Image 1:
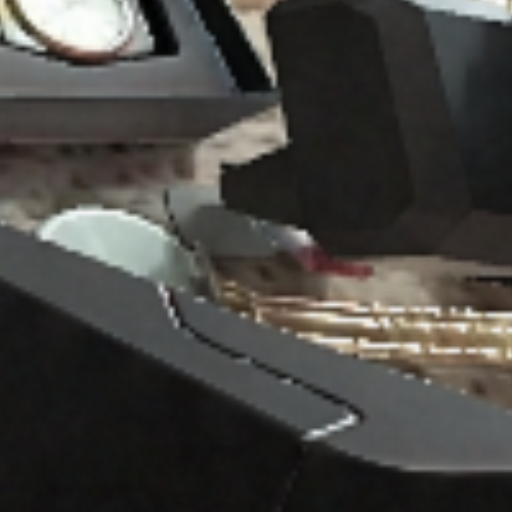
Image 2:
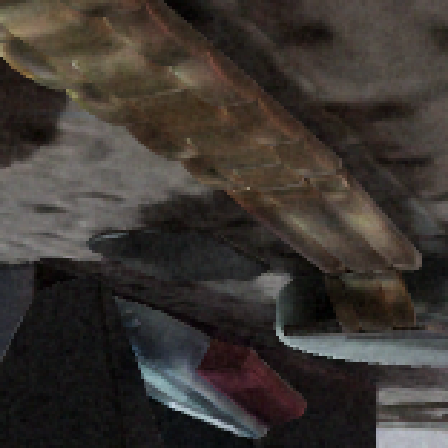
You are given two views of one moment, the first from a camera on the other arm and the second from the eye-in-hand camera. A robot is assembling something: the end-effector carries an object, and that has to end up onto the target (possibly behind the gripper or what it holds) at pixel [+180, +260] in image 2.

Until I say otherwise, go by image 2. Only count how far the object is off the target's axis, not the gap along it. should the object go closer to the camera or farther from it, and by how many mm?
farther from the camera, 7.6 mm
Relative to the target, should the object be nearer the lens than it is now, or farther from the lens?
Farther
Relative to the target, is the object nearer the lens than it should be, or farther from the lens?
Nearer
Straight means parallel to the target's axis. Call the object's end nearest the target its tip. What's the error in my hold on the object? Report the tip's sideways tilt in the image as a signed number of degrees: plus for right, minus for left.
23°
